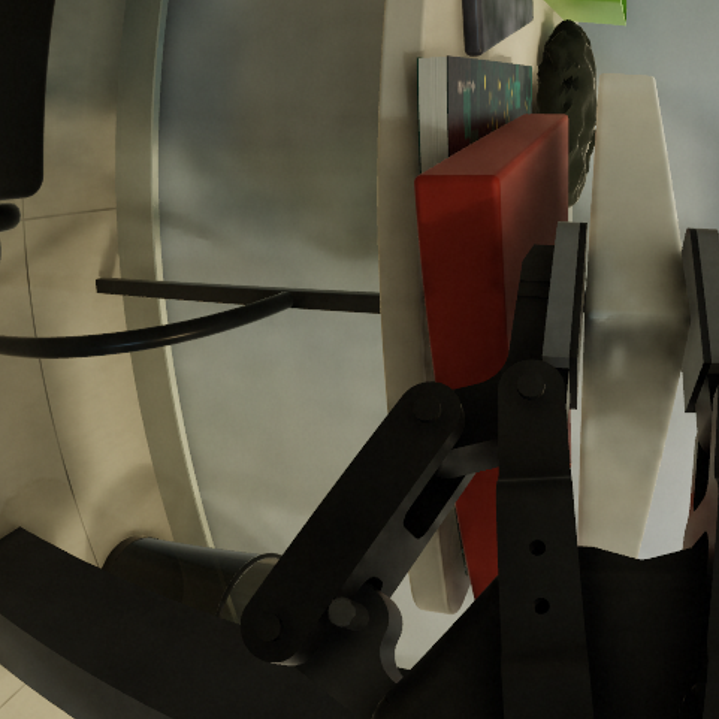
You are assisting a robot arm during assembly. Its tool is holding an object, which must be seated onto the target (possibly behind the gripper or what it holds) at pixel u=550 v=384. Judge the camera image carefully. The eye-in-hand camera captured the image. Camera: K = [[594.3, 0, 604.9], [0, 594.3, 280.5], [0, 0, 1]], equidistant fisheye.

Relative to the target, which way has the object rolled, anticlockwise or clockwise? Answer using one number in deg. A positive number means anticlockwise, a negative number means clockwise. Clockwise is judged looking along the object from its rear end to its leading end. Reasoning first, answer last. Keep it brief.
Across its leading end, its midline runs from [577, 528] to [590, 261]
Matched to the target, that would run from [578, 487] to [589, 298]
So it's rolled about 18° anticlockwise
Answer: 18
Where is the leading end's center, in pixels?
[585, 369]
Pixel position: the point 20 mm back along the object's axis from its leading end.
[633, 371]
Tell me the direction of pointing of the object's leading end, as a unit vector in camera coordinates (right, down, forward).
[-1.00, -0.05, -0.02]
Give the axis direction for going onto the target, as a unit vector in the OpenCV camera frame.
[-1.00, -0.04, 0.05]
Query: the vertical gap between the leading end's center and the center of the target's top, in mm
15.0 mm
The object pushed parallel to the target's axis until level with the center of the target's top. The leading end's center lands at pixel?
[549, 368]
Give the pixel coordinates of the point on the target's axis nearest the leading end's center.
[585, 385]
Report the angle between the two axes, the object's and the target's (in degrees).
4 degrees
